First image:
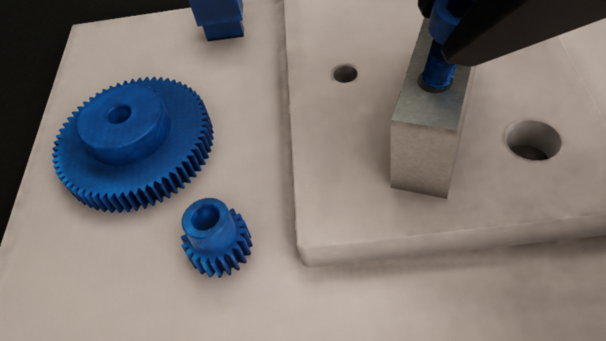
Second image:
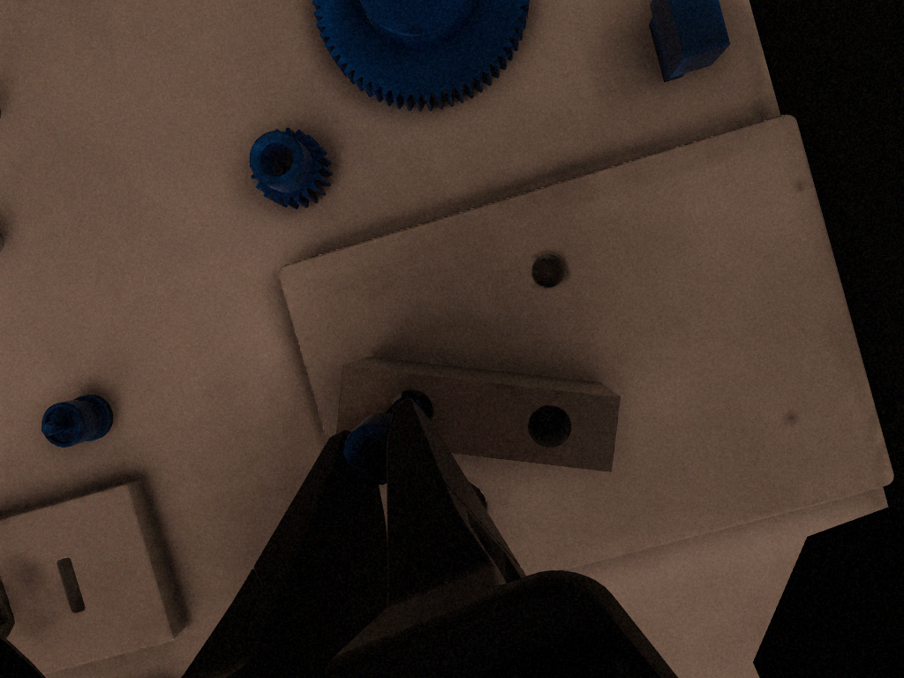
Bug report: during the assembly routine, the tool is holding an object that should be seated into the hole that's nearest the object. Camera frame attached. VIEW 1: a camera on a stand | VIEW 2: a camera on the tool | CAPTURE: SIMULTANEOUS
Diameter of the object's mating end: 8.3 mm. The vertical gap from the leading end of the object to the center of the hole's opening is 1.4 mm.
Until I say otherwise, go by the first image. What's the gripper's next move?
Tilt the object's rear end 9 degrees to the left and 7 degrees away from the viewer, pivoting on its leading end. Then slide it straight in.
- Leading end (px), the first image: (436, 78)
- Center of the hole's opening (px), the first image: (435, 80)
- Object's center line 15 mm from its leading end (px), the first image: (448, 43)
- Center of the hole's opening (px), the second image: (411, 410)
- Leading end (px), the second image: (408, 412)
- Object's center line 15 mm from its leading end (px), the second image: (391, 433)
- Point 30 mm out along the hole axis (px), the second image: (393, 433)
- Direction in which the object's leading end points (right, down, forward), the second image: [0.19, -0.19, 0.96]
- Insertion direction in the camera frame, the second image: [0.07, -0.04, 1.00]
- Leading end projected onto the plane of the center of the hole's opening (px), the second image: (409, 411)
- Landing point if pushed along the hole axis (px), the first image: (435, 82)
